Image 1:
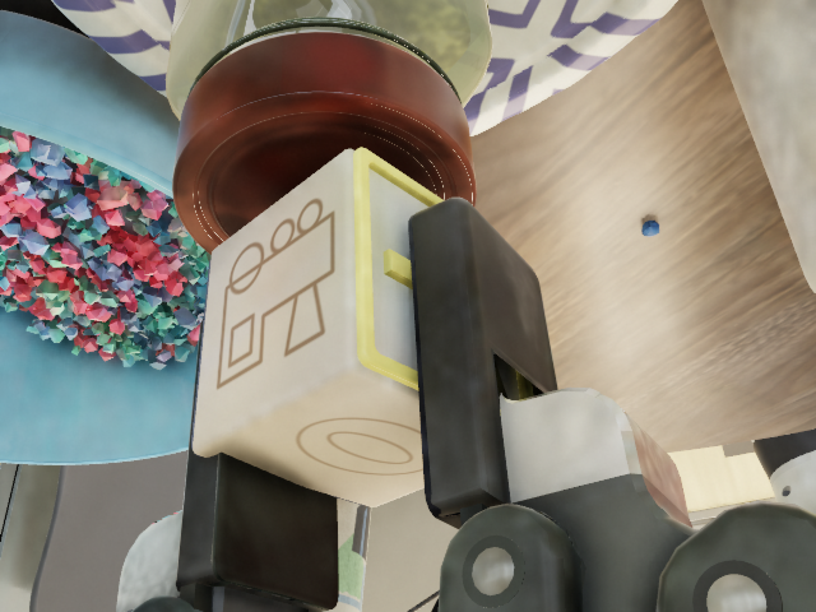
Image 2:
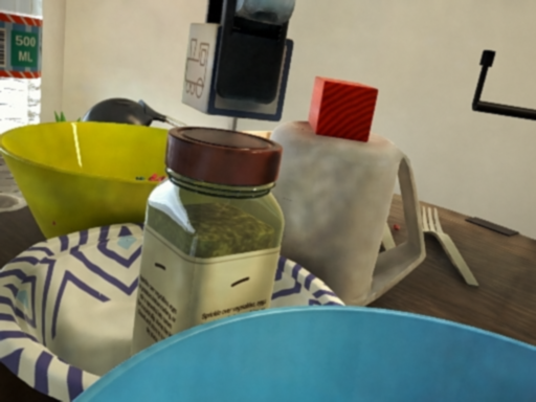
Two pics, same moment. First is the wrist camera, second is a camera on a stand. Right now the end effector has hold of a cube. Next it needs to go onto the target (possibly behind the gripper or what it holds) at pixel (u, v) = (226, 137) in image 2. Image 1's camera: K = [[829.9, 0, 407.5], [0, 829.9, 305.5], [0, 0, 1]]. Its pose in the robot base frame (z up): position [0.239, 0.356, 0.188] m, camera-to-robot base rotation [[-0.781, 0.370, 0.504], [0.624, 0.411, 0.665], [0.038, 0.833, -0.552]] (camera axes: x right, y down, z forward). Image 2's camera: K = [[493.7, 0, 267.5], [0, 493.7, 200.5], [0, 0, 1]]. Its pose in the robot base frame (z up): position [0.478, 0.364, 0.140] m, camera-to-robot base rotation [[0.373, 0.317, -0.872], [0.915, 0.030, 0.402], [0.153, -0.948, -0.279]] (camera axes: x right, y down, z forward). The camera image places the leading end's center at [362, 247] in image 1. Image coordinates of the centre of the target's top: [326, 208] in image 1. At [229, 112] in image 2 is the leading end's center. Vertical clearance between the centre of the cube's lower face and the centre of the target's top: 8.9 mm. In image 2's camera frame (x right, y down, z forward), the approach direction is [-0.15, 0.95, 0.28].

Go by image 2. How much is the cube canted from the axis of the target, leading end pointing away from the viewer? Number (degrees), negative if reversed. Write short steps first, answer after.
If it were straight, the cube would be seen about 83° from end-on
It's seen about 84° from end-on
Its tail end leans 84 - 83 = 1° away from the viewer, so its leading end points toward the viewer
So: -1
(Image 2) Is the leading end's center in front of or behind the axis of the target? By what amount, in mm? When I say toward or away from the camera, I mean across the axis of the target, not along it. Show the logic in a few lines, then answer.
Image 2: leading end at [229, 112], target at [226, 137]
Image 1: leading end at [362, 247], target at [326, 208]
Let g be the gap along the axis, d the offset away from image 2's camera, and s the offset to the right in image 2
s ≈ -0.2 mm
In image 2 it looks 9.7 mm out along the axis: 0.99 g + 0.17 d = 9.7
In image 1 it looks 4.9 mm across the axis (right is positive): 0.9 d + 0.43 s = 4.9
Solving: g = 8.8 mm, d = 5.5 mm
So: behind, 5.5 mm
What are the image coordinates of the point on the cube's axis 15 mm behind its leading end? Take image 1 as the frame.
[364, 340]
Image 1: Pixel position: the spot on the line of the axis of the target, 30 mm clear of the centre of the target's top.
[323, 392]
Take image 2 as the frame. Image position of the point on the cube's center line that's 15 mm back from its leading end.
[234, 72]
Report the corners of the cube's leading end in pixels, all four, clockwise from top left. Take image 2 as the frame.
[179, 102], [247, 110], [281, 122], [205, 115]
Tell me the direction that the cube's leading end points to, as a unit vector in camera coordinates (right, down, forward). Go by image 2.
[-0.16, 0.95, 0.27]
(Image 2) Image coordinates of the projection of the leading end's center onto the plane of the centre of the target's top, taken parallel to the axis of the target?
[226, 135]
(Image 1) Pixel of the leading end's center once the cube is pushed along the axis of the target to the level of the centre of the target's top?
[361, 197]
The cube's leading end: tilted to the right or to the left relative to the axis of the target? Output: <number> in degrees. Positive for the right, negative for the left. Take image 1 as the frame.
-1
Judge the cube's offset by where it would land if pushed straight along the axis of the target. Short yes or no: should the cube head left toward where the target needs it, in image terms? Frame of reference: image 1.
Yes
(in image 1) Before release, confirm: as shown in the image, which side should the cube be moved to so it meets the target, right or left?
Left
